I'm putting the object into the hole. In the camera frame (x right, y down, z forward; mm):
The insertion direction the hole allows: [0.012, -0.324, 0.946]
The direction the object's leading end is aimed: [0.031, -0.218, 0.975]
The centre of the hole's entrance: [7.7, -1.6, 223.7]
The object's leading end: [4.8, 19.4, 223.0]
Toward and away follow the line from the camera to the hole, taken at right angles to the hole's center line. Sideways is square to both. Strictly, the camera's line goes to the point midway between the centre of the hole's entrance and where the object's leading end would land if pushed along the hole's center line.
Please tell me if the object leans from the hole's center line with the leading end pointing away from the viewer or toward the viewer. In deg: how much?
away, 6 degrees
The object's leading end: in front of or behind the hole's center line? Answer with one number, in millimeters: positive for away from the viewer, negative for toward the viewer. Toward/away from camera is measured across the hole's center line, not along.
20
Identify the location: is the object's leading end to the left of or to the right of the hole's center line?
left
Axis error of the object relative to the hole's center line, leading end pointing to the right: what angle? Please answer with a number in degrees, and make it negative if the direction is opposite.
1
